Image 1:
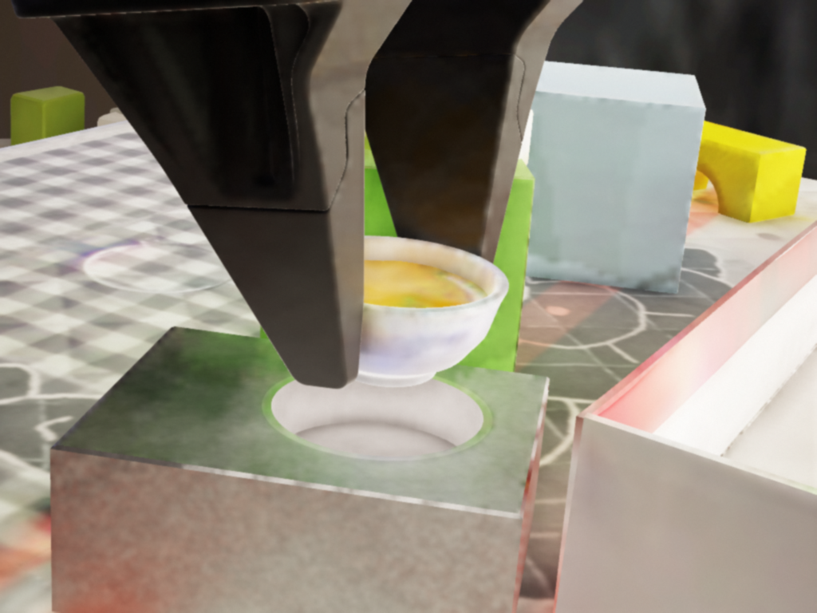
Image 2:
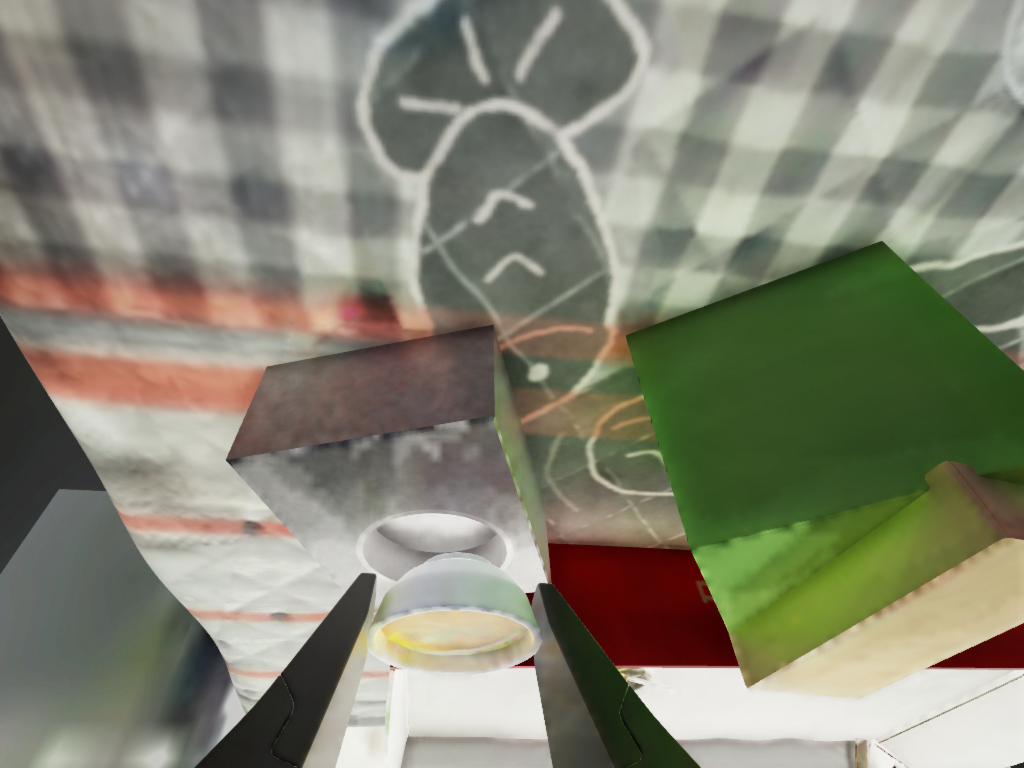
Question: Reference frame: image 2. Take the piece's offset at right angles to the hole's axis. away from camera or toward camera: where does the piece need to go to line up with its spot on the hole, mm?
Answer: away from camera, 2.3 mm
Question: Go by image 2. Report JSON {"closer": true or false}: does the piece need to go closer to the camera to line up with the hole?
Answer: {"closer": false}
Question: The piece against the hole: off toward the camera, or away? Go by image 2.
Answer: toward the camera
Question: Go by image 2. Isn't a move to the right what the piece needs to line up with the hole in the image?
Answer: No
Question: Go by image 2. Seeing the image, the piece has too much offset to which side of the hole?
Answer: The right
